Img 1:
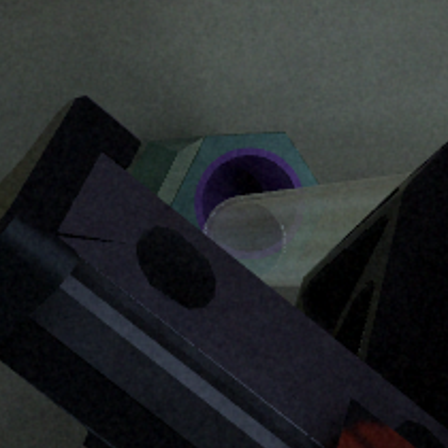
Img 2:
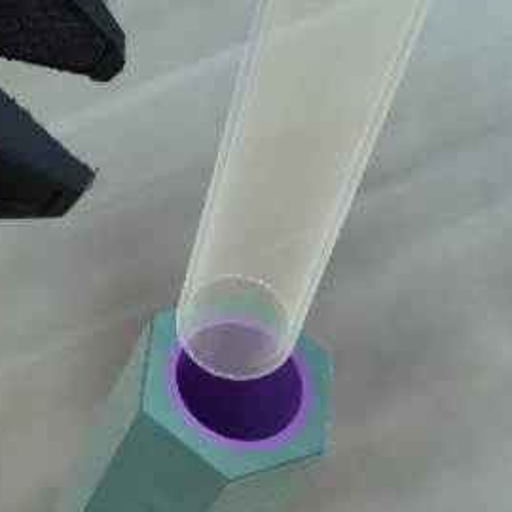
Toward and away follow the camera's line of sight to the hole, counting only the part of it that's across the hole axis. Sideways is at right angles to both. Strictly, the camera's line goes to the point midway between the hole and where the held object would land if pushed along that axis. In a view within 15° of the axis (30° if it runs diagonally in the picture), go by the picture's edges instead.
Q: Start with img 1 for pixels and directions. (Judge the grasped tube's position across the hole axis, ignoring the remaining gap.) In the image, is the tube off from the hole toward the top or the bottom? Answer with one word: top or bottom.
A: bottom

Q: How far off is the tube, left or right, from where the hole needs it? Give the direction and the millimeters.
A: 1.1 mm left

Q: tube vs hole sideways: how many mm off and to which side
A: 1.1 mm, left

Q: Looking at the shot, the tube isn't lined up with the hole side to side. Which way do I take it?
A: Right

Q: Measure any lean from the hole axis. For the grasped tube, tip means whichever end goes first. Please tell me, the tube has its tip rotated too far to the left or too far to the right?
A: Too far to the left.

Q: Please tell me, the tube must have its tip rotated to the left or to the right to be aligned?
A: To the right.

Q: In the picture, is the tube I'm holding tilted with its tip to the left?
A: Yes
